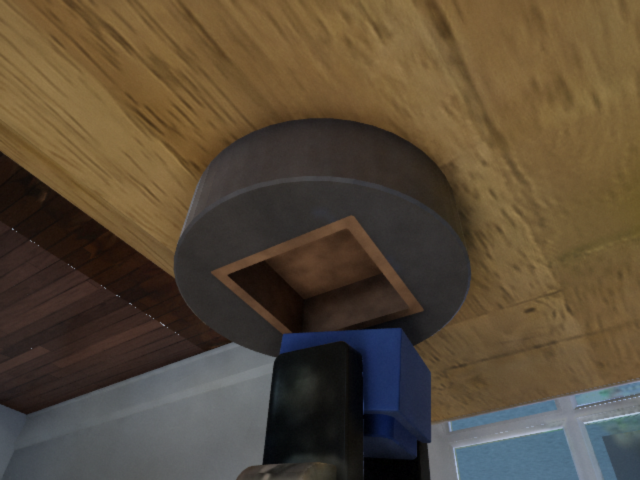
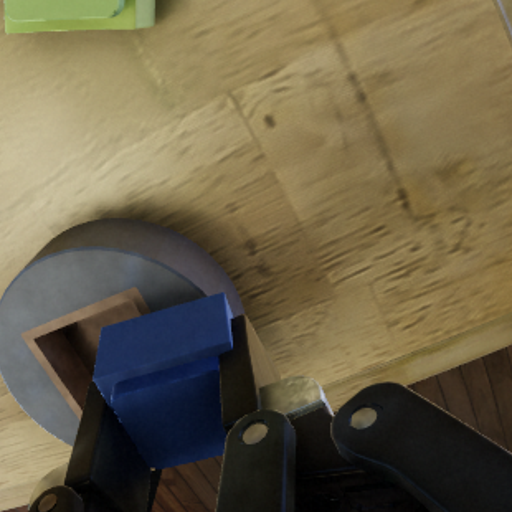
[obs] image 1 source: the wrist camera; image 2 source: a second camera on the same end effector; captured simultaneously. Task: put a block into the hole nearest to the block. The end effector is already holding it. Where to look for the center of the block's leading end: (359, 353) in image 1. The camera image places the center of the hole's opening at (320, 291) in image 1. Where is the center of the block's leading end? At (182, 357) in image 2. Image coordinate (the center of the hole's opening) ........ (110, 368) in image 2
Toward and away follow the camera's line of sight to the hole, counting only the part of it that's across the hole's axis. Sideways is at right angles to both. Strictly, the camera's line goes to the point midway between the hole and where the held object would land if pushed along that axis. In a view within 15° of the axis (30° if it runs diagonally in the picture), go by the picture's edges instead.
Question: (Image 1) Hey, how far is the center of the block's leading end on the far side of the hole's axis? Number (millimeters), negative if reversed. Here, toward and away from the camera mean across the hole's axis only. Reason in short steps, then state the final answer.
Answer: Image 1: leading end at (359, 353), hole at (320, 291)
Image 2: leading end at (182, 357), hole at (110, 368)
Let g be the gap along the axis, d the offset away from image 1's camera, and s the offset to the right in image 1
s ≈ 10.3 mm
In image 1 it looks 16.1 mm out along the axis: 0.8 g + 0.6 d - 0.03 s = 16.1
In image 2 it looks 15.4 mm across the axis (right is positive): 0.93 d - 0.37 s = 15.4
Solving: g = 5.0 mm, d = 20.7 mm
Answer: +20.7
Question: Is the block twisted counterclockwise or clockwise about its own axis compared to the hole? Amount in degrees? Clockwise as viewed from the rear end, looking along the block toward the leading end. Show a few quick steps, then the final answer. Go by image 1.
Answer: Across its leading end, its midline runs from (307, 355) to (417, 351)
Matched to the hole, that would run from (311, 357) to (414, 348)
So it's rolled about 9° clockwise
Answer: Clockwise, 9 deg
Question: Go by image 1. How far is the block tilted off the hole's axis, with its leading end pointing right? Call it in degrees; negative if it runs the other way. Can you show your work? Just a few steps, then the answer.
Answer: Leading end at (359, 353)
10 mm back along its center line: (357, 390)
If it were straight, that would be at (360, 387)
The difference has a component of 3.4 px left
At about 3.87 px/mm, that's 3.4 / 3.87 = 0.9 mm
Its rear end leans asin(0.9 / 10) = 5° that way, so its leading end points right
Answer: +5
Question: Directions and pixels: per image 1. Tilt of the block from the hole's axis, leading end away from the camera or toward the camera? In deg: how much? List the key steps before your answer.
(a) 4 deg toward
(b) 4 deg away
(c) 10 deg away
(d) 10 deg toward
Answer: If it were straight, the block would be seen about 60° from end-on
It's seen about 70° from end-on
Its rear end leans 70 - 60 = 10° away from the camera, so its leading end points toward the camera
Answer: d
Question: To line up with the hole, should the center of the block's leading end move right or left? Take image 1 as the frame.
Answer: Left
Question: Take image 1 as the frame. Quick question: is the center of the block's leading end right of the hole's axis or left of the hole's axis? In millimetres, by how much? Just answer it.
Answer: Right, 10.3 mm
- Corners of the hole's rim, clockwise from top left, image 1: (226, 274), (347, 227), (409, 308), (301, 340)
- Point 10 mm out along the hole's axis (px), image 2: (100, 389)
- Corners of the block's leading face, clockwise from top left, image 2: (100, 327), (224, 291), (257, 384), (147, 413)
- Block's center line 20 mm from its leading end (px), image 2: (183, 413)
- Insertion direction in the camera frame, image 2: [0.13, -0.49, 0.86]
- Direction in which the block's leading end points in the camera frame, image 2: [-0.04, -0.57, 0.82]
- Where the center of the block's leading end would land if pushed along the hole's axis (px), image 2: (185, 347)
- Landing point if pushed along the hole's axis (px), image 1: (359, 337)
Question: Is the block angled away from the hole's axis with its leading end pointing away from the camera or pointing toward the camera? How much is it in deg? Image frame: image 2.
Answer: Toward, 2 deg
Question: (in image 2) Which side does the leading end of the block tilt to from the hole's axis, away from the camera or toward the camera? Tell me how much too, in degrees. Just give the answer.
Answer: Toward, 2 deg
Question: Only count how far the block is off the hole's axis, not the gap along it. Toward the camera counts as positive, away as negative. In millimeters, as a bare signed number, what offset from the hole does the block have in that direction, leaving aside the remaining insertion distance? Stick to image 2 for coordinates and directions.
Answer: 15.9
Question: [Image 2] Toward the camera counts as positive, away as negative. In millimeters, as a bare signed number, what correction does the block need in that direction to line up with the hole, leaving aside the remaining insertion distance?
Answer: -15.9
